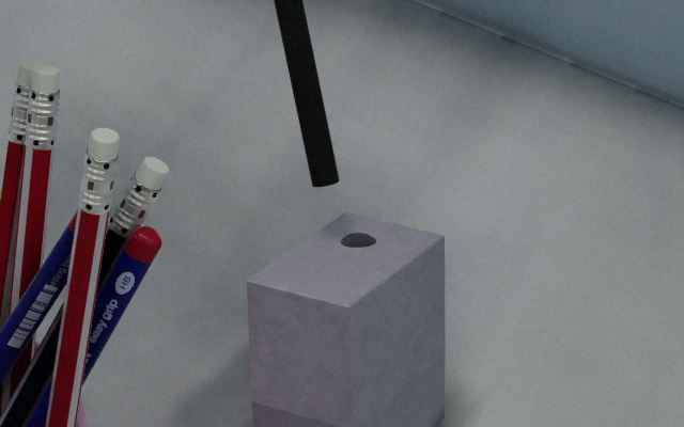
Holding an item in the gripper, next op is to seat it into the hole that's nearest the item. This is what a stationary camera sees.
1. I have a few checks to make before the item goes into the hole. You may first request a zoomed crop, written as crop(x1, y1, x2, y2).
crop(240, 60, 470, 290)
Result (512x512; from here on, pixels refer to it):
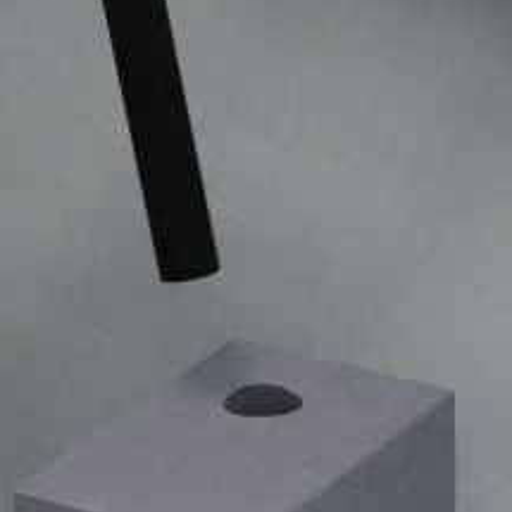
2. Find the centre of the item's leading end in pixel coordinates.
(189, 271)
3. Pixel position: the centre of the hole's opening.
(262, 401)
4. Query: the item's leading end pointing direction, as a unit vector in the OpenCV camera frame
[0.19, 0.92, 0.34]
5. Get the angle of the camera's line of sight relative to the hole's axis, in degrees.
65
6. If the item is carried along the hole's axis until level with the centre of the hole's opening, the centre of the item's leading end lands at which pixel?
(193, 405)
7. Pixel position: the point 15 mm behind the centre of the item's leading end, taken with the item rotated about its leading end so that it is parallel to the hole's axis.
(187, 153)
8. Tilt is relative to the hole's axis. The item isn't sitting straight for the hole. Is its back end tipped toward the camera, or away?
Away
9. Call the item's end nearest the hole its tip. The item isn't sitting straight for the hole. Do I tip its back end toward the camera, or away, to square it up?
Toward
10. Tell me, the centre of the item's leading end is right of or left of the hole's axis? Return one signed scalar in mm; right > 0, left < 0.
-8
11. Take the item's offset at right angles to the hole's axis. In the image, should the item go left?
No
